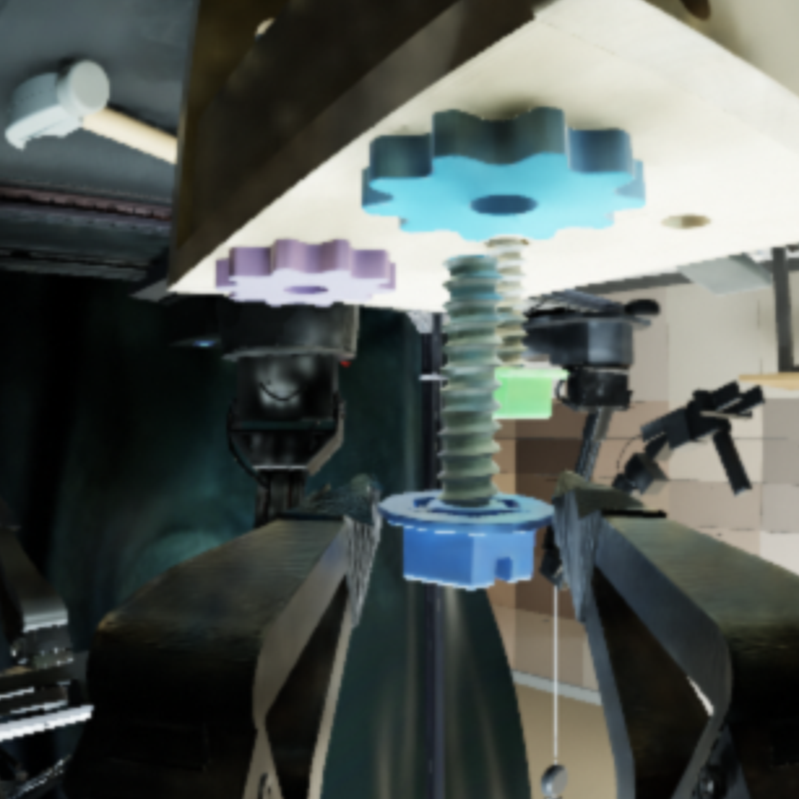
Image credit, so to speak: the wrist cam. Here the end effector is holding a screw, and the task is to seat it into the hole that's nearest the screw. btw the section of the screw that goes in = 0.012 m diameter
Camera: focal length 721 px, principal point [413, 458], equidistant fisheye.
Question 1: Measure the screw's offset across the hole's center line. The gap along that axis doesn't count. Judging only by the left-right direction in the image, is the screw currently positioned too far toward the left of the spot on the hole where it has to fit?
Yes
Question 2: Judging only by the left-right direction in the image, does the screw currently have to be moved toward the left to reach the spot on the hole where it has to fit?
No
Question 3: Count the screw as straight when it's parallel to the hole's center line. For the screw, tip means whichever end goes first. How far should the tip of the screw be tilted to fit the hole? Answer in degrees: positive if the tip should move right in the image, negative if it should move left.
-2°
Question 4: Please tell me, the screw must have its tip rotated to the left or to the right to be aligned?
To the left.
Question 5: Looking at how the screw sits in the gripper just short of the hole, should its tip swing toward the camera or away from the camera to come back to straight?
Its tip should swing 5° away from the camera.
